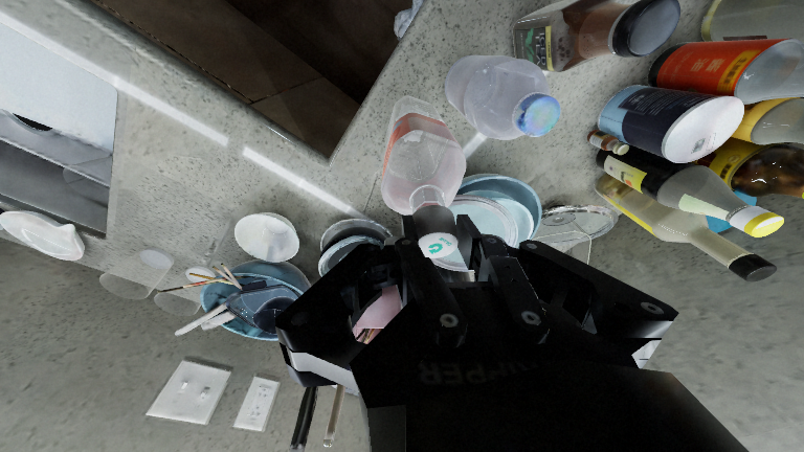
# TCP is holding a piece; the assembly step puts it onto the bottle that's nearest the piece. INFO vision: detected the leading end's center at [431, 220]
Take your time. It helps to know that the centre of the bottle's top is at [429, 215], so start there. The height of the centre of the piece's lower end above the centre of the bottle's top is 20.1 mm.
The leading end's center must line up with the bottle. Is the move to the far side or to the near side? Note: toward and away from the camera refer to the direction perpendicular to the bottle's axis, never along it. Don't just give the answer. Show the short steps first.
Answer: Leading end at [431, 220], bottle at [429, 215]
Gap along the axis ≈ 20.1 mm
Pushed straight on, it lands at [428, 206]
Its miss has a component of 8.5 px to the near side
Scale that way ≈ 1.04 px/mm
Offset = 8.5 / 1.04 = 8.2 mm
Final answer: Far side
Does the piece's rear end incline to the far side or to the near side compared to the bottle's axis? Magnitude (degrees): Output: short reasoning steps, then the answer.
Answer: Leading end at [431, 220]
20 mm back along its center line: [435, 242]
If it were straight, that would be at [435, 237]
The difference has a component of 5.1 px to the far side
At about 1.14 px/mm, that's 5.1 / 1.14 = 4.5 mm
Its rear end leans asin(4.5 / 20) = 13° that way, so its leading end points to the near side
Final answer: 13 degrees to the far side
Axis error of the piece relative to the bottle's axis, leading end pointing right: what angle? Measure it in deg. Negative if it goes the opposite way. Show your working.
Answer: Leading end at [431, 220]
20 mm back along its center line: [435, 242]
If it were straight, that would be at [435, 237]
The difference has a component of 1.2 px left
At about 1.5 px/mm, that's 1.2 / 1.5 = 0.8 mm
Its rear end leans asin(0.8 / 20) = 2° that way, so its leading end points right
Final answer: 2
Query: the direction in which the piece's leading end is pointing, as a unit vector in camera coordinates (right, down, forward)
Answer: [-0.04, -0.75, 0.66]
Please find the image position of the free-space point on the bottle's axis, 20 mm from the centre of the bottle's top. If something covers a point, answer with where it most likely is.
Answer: [432, 229]
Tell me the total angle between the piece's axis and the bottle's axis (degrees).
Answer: 13
